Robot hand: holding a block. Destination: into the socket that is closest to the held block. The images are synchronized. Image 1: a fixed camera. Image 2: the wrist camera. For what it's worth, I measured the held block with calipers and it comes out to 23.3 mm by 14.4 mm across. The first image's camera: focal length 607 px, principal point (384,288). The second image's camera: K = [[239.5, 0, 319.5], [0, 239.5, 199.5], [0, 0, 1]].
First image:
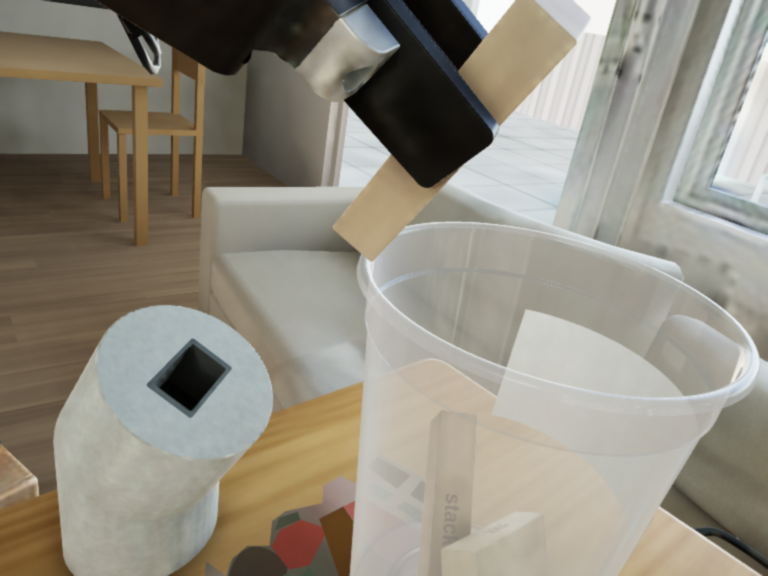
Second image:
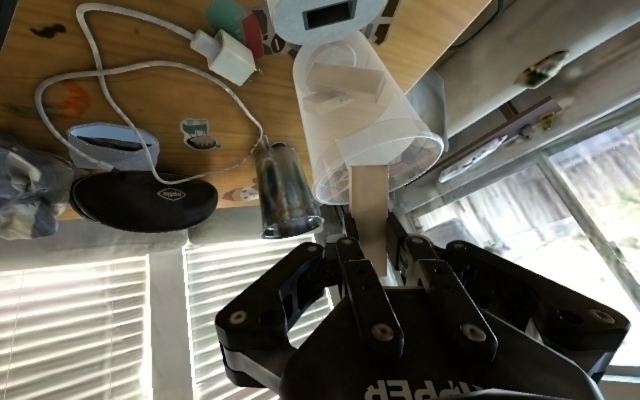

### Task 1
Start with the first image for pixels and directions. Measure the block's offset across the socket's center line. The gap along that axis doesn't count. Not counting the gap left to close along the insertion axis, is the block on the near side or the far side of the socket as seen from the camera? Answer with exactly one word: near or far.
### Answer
far
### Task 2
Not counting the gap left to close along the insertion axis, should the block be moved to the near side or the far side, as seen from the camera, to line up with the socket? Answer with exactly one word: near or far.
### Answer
near
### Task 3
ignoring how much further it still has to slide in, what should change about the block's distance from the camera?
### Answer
make it closer
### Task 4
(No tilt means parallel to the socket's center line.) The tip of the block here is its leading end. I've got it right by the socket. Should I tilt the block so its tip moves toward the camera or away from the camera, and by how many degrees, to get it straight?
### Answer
Tip toward the camera, 9.5°
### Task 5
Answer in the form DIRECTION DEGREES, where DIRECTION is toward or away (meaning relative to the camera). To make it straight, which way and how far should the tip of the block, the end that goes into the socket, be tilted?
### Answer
toward 9.5
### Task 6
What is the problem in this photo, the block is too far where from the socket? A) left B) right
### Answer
B
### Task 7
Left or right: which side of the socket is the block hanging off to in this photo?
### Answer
right
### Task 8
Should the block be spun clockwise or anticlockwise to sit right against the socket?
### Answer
anticlockwise
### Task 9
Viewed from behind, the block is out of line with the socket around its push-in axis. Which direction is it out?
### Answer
Clockwise
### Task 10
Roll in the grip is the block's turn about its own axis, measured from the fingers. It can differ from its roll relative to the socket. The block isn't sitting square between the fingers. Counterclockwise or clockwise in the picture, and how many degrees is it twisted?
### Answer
Clockwise, 1.9°
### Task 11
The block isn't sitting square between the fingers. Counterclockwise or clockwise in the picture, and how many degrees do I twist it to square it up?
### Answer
Counterclockwise, 1.9°
